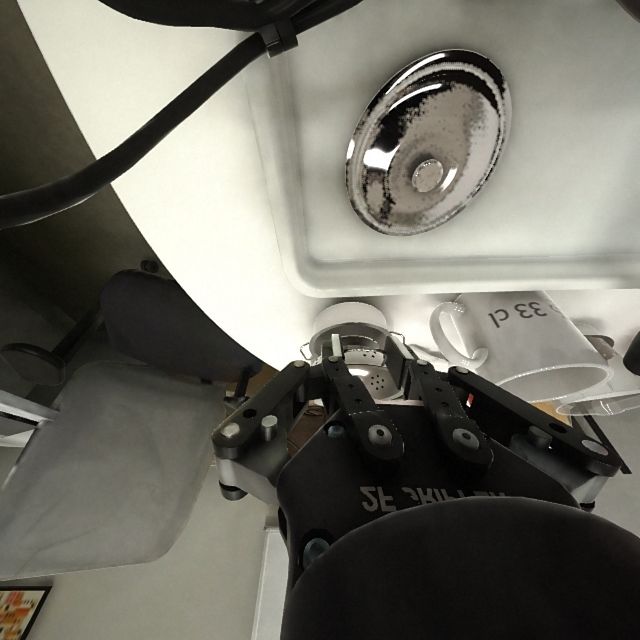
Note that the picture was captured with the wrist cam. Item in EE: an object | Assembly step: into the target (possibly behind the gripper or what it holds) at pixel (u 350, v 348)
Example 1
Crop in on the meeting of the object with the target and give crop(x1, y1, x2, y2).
crop(250, 250, 430, 430)
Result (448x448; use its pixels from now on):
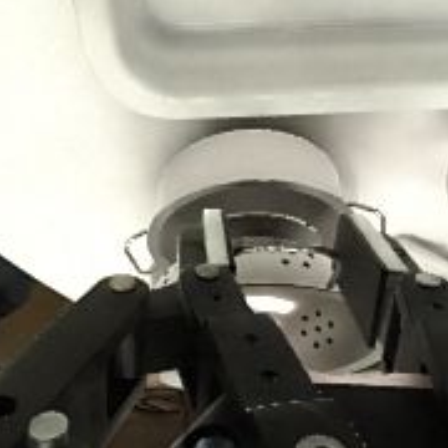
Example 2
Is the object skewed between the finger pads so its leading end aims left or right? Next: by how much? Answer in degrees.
0°
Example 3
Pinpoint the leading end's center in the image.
(252, 249)
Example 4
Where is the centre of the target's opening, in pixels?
(251, 245)
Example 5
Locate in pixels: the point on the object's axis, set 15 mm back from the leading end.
(254, 282)
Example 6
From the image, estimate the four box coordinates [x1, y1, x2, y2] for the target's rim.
[156, 187, 349, 289]
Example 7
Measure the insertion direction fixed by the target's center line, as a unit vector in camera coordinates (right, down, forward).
[0.03, -0.78, 0.63]
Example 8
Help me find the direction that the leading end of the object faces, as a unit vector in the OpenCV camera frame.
[0.04, -0.80, 0.60]
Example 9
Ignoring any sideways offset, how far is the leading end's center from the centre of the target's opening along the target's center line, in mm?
19.2 mm
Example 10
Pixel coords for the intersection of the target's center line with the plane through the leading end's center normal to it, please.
(253, 281)
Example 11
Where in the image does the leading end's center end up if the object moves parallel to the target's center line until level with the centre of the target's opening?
(249, 211)
